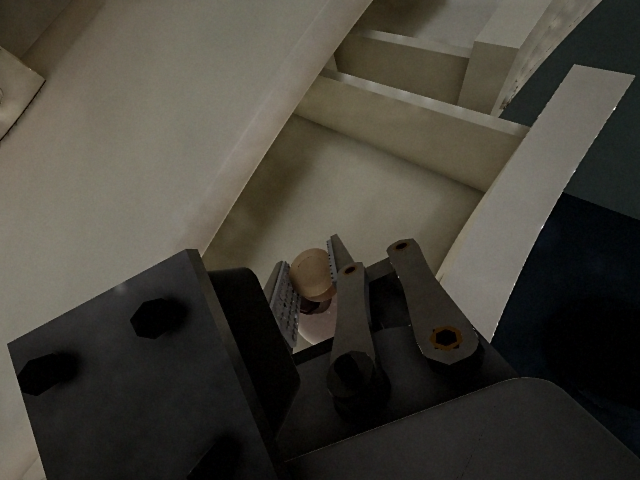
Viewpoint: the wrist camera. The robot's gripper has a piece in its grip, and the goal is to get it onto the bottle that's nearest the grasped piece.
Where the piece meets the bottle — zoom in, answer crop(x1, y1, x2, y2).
crop(240, 220, 370, 350)
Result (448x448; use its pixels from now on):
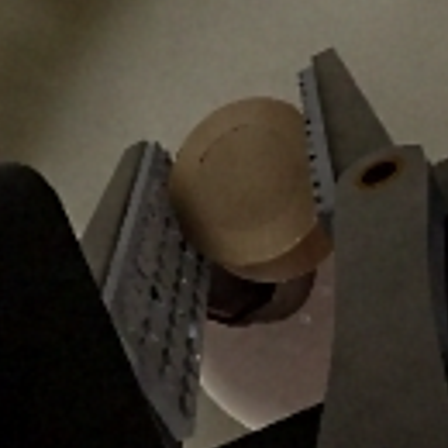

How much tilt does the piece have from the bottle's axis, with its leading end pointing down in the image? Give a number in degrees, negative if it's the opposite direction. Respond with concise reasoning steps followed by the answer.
Leading end at (275, 201)
10 mm back along its center line: (256, 184)
If it were straight, that would be at (258, 192)
The difference has a component of 6.7 px up in the image
At about 5.95 px/mm, that's 6.7 / 5.95 = 1.1 mm
Its rear end leans asin(1.1 / 10) = 6° that way, so its leading end points down in the image
Final answer: 6

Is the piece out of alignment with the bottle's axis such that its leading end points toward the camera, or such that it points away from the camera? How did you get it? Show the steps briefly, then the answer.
Leading end at (275, 201)
10 mm back along its center line: (256, 184)
If it were straight, that would be at (258, 192)
The difference has a component of 4.9 px away from the camera
At about 5.53 px/mm, that's 4.9 / 5.53 = 0.9 mm
Its rear end leans asin(0.9 / 10) = 5° that way, so its leading end points toward the camera
Final answer: toward

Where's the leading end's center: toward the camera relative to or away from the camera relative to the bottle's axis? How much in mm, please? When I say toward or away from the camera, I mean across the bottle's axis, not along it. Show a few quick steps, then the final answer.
Leading end at (275, 201), bottle at (224, 260)
Gap along the axis ≈ 7.7 mm
Pushed straight on, it lands at (287, 207)
Its miss has a component of 42.6 px toward the camera
Scale that way ≈ 5.0 px/mm
Offset = 42.6 / 5.0 = 8.5 mm
Final answer: toward, 8.5 mm

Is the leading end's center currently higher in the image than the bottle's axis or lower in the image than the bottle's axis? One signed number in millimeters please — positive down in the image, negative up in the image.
-13.2

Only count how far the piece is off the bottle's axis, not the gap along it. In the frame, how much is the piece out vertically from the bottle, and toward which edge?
13.2 mm, toward the top edge

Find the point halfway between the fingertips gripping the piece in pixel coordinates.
(256, 157)

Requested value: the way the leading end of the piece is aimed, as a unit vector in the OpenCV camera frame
[0.33, 0.41, 0.85]

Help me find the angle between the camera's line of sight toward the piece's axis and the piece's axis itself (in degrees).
26°
